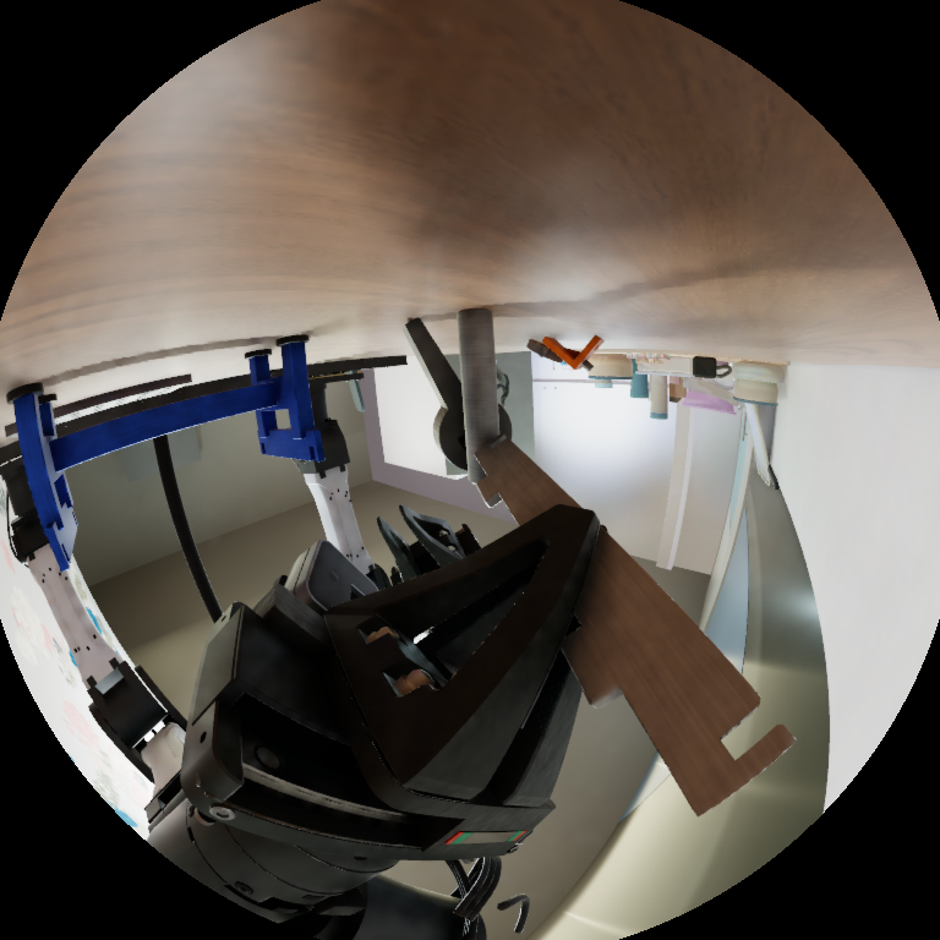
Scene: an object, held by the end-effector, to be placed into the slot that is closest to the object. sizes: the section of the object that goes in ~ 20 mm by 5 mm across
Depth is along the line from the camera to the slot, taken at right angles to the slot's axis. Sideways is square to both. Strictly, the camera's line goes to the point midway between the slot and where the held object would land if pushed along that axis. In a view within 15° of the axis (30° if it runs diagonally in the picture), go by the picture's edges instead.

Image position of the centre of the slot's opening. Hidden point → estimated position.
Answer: x=477, y=434
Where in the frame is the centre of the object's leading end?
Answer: x=490, y=446
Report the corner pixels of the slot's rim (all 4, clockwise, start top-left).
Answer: x=457, y=438, x=489, y=418, x=496, y=430, x=464, y=450
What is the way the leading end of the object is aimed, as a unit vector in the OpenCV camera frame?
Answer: [-0.19, -0.35, 0.92]
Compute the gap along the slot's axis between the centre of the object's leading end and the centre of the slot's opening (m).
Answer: 0.0279 m
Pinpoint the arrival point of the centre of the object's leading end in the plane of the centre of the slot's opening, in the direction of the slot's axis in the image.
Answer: x=475, y=437
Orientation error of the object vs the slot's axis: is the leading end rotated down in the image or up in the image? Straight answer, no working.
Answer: Up
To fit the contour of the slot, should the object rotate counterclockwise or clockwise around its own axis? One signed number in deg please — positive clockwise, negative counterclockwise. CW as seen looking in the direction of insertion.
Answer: 7
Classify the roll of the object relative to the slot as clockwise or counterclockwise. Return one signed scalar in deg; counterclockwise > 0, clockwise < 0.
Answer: 7
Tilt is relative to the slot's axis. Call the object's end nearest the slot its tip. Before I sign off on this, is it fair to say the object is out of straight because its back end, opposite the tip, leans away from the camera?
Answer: No
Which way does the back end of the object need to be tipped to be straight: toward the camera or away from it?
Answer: The back end needs to be tipped away from the camera.
